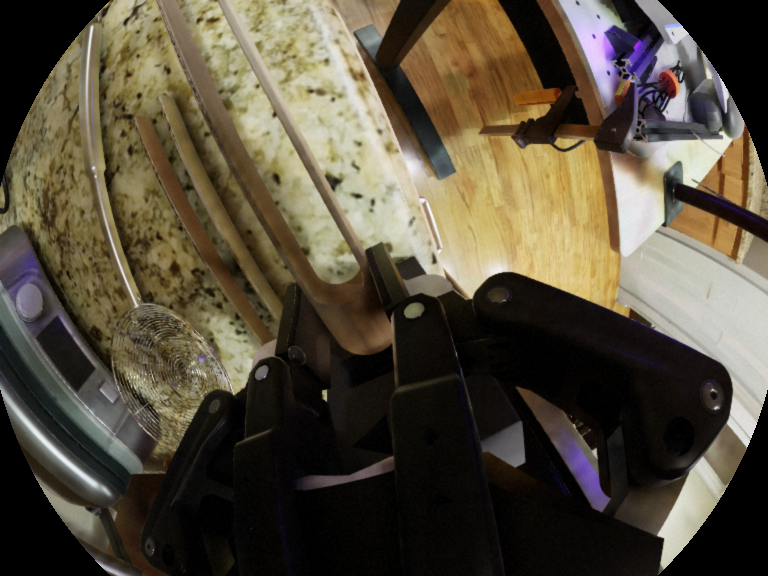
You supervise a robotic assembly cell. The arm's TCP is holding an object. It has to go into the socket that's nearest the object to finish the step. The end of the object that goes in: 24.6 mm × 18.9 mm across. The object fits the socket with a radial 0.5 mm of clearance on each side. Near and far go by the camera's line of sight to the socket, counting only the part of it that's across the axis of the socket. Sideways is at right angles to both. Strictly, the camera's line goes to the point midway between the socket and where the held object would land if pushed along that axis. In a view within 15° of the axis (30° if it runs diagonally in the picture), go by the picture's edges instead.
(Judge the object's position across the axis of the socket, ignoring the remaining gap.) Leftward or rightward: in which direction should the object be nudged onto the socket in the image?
Leftward
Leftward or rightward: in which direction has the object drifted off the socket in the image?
Rightward
